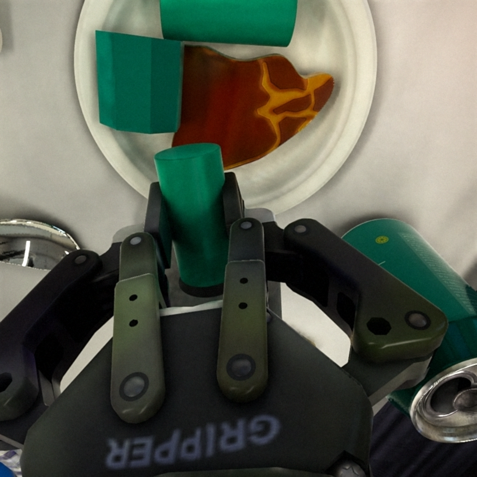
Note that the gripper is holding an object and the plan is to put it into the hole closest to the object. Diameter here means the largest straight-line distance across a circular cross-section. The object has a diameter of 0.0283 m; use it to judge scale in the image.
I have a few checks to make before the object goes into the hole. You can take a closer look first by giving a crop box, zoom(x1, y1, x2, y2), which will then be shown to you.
zoom(80, 110, 330, 360)
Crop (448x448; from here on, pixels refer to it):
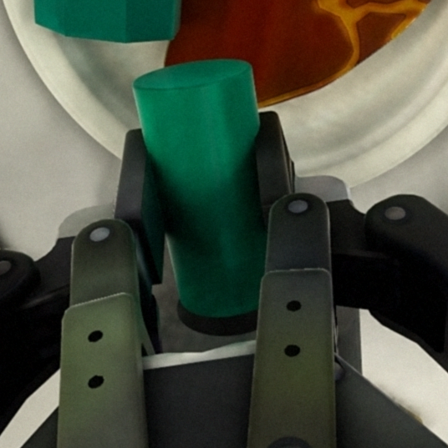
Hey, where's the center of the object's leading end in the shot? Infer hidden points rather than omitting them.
x=231, y=289
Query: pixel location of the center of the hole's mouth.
x=234, y=299
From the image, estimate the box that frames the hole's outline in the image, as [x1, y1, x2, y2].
[176, 268, 291, 336]
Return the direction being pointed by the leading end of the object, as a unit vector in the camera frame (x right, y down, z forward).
[0.12, 0.89, 0.43]
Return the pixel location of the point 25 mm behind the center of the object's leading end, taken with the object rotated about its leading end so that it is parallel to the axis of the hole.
x=218, y=208
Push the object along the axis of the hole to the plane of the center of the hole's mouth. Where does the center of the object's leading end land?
x=233, y=299
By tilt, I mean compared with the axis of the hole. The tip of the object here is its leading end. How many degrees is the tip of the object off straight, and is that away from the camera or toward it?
4°, toward the camera
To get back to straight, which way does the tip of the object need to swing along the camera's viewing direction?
Away from the camera
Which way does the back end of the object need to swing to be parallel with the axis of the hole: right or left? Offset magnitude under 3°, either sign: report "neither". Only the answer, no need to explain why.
neither
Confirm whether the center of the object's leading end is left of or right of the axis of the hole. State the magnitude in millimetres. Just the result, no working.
0.3 mm left
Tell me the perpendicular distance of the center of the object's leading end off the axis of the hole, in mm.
0.4
